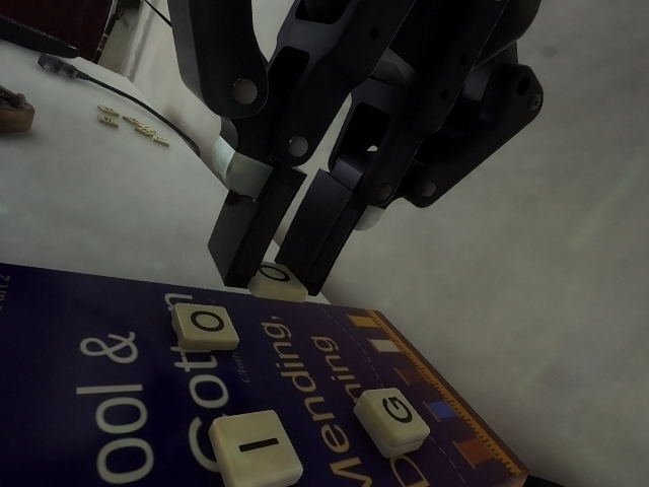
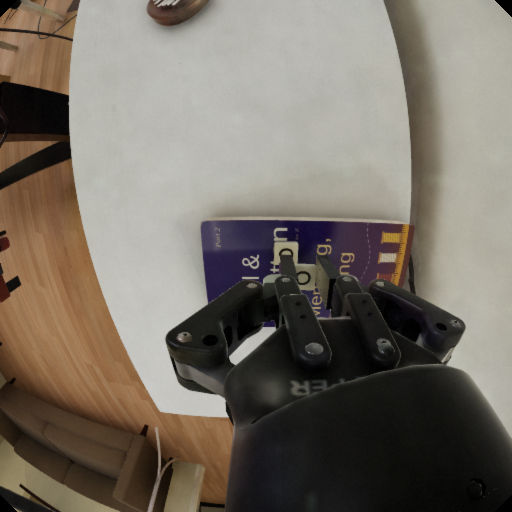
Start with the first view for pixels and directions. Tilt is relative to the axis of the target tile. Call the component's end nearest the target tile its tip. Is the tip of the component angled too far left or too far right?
Too far right
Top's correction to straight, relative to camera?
4° toward the camera.
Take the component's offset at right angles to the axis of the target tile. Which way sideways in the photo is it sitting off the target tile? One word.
right
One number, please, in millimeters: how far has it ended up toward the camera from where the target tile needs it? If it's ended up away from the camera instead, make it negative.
+1.9 mm
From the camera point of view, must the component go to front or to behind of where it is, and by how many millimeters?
To behind, 1.9 mm
